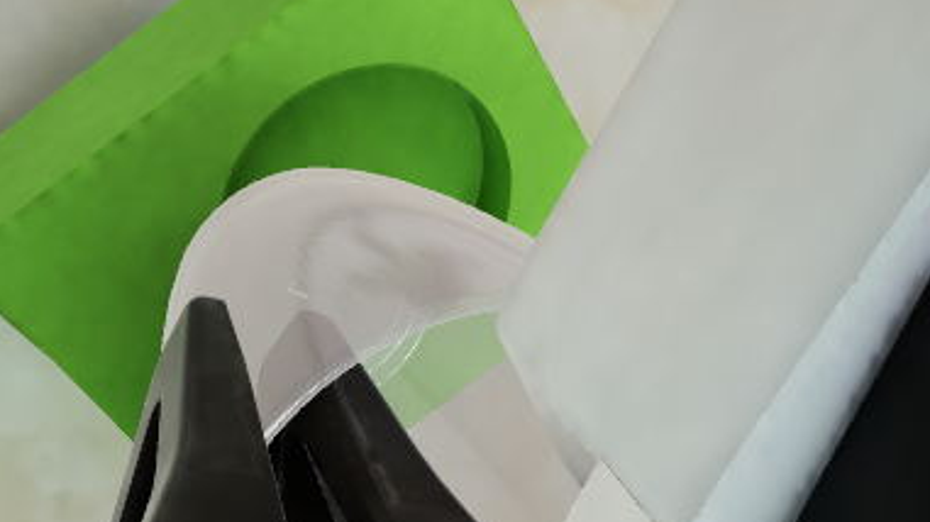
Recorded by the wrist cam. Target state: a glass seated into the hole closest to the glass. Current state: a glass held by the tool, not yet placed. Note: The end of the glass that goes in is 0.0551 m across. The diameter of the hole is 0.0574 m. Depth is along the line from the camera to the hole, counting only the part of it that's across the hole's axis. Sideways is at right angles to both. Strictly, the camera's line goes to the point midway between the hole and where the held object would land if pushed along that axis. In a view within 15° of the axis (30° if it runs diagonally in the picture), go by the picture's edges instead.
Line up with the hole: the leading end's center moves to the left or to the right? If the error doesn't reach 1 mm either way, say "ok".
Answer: right

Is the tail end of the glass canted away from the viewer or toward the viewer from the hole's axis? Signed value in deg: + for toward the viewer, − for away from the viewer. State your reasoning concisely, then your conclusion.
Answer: If it were straight, the glass would be seen about 33° from end-on
It's seen about 30° from end-on
Its tail end leans 33 - 30 = 3° toward the viewer, so its leading end points away from the viewer
Answer: 3

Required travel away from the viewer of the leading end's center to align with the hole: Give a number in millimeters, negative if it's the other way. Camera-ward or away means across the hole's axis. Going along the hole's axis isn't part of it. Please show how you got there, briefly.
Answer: Leading end at (303, 291), hole at (369, 215)
Gap along the axis ≈ 5.4 mm
Pushed straight in, it lands at (294, 278)
Its miss has a component of 3.6 px away from the viewer
Scale that way ≈ 4.58 px/mm
Offset = 3.6 / 4.58 = 0.8 mm
Answer: -0.8
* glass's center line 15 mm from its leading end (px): (327, 327)
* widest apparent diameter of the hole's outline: 313 px
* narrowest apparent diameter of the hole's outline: 263 px
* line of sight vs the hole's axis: 32 deg
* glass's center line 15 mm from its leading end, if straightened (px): (330, 330)
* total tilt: 3 deg
